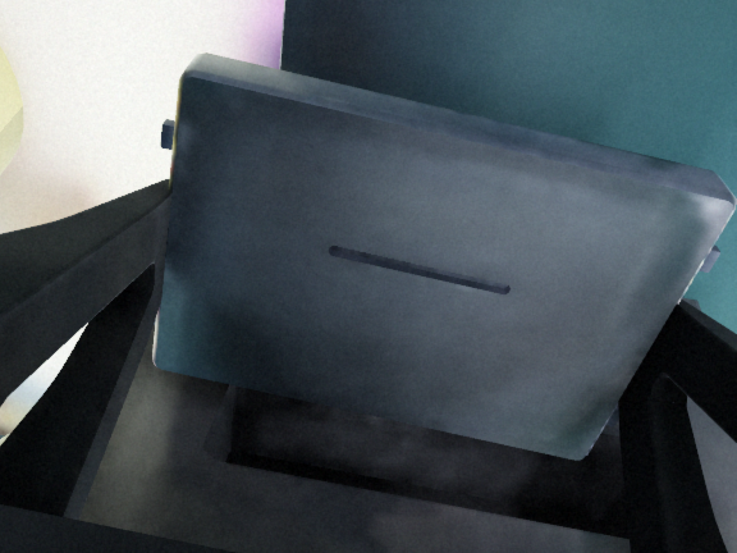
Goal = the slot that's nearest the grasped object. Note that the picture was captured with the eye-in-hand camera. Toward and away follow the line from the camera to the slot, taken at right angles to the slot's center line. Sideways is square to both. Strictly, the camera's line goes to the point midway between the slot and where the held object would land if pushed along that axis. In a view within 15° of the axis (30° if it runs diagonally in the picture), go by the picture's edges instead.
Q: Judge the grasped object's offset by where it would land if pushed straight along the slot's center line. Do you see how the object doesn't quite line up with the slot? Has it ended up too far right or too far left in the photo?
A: It's ended up too far left.
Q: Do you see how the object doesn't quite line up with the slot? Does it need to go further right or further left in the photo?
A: It needs to go further right.
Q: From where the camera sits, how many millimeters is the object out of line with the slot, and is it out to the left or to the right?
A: 17.1 mm, to the left
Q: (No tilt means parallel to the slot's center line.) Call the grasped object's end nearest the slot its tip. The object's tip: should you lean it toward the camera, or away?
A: away
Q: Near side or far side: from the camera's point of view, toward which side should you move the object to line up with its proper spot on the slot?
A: Near side
